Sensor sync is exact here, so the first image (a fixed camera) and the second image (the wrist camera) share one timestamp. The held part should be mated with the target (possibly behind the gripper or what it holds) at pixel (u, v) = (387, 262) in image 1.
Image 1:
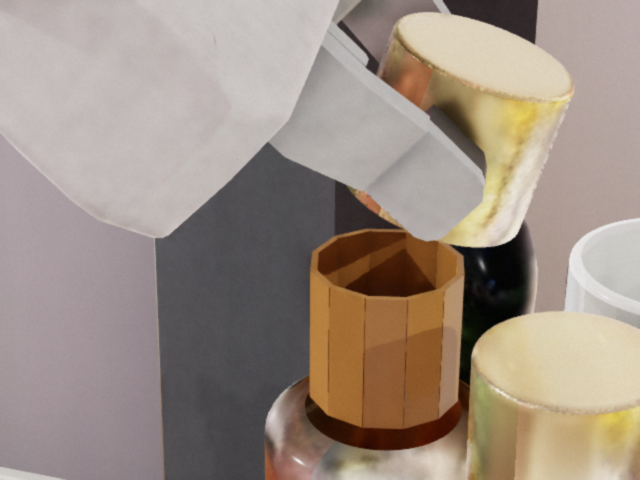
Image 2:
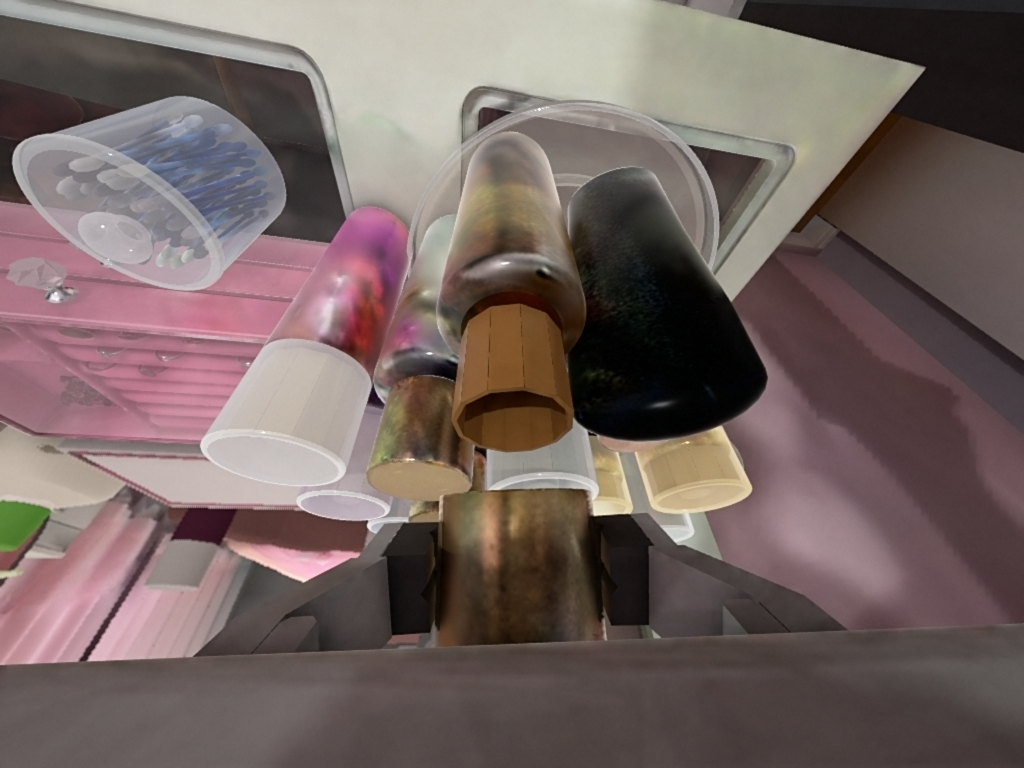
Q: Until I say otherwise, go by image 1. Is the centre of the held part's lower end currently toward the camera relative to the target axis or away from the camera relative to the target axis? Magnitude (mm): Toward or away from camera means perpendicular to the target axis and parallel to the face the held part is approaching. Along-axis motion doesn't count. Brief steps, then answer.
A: Image 1: leading end at (430, 197), target at (387, 262)
Image 2: leading end at (515, 493), target at (513, 424)
Let g be the gap along the axis, d the offset away from image 1's camera, and s the offset to the right in image 1
s ≈ 8.8 mm
In image 1 it looks 14.1 mm out along the axis: 0.89 g + 0.45 d - 0.01 s = 14.1
In image 2 it looks 0.0 mm across the axis (right is positive): 1.0 d + 0.08 s = 0.0
Solving: g = 16.3 mm, d = -0.7 mm
Final answer: Toward, 0.7 mm
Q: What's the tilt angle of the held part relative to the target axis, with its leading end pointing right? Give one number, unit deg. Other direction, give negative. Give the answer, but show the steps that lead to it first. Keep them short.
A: Leading end at (430, 197)
30 mm back along its center line: (478, 72)
If it were straight, that would be at (436, 64)
The difference has a component of 42.3 px right
At about 4.88 px/mm, that's 42.3 / 4.88 = 8.7 mm
Its rear end leans asin(8.7 / 30) = 17° that way, so its leading end points left
Final answer: -17
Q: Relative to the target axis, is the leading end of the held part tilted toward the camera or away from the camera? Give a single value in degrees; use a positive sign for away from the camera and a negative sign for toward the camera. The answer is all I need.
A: 1
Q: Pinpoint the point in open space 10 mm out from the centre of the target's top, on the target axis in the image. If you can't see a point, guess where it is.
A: (388, 220)
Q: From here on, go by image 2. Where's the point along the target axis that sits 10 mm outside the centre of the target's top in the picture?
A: (514, 457)
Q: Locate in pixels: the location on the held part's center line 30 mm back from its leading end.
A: (520, 628)
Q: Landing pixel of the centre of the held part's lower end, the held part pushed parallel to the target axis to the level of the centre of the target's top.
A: (514, 440)
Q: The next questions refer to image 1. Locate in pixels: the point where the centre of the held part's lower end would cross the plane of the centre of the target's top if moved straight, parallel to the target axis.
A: (427, 265)
